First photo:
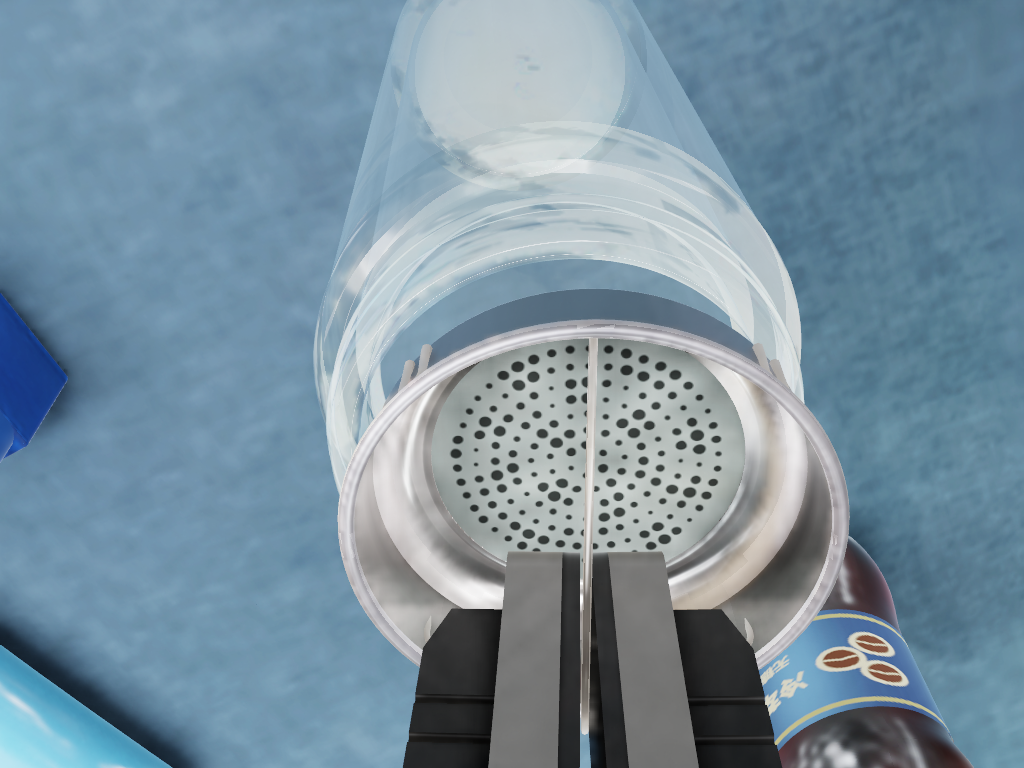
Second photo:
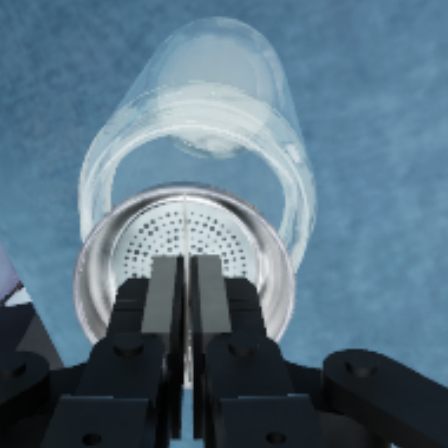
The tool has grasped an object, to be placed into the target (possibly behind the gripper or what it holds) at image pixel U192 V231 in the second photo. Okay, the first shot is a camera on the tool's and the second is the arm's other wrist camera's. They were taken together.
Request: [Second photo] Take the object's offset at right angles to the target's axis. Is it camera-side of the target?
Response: No.

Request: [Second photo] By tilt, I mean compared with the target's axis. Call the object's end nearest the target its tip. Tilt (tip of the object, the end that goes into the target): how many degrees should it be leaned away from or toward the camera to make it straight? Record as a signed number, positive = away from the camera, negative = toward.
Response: -2°

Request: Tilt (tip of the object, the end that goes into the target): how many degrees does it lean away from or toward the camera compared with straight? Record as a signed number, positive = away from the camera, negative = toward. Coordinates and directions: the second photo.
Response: 2°

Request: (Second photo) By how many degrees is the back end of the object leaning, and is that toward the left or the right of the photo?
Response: 3°, toward the right.

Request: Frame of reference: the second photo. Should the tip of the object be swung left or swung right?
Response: It should be swung right.
